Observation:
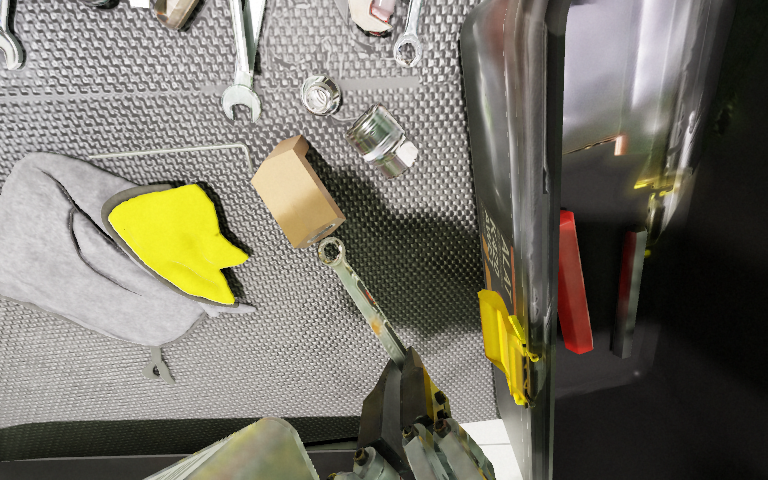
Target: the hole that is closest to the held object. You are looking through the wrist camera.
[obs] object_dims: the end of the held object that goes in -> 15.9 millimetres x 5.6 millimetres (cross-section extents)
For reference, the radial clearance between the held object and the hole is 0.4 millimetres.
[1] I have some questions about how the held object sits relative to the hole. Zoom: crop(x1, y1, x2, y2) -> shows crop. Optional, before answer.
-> crop(280, 210, 410, 340)
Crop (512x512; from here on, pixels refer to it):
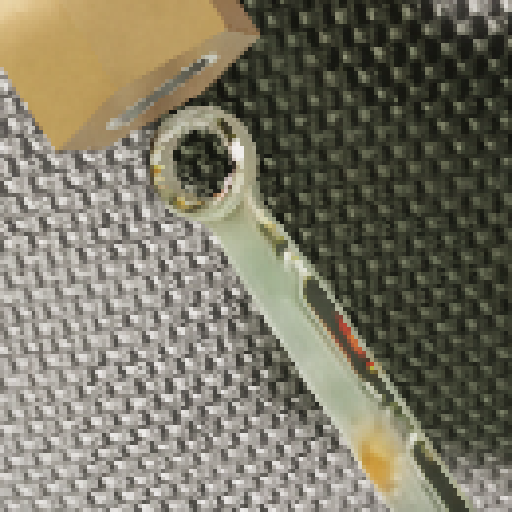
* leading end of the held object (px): (172, 116)
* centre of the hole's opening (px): (162, 91)
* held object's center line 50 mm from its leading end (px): (361, 418)
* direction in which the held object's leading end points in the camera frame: [-0.54, -0.83, 0.12]
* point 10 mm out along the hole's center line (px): (201, 150)
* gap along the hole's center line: 3 mm
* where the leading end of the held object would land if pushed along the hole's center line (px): (159, 97)
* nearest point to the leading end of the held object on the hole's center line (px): (175, 111)
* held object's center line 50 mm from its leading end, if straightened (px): (367, 413)

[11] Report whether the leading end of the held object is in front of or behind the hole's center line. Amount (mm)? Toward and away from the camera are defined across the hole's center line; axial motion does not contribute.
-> Unclear from this view: probably between 4 mm in front and 8 mm behind. A closer look or another angle would help.
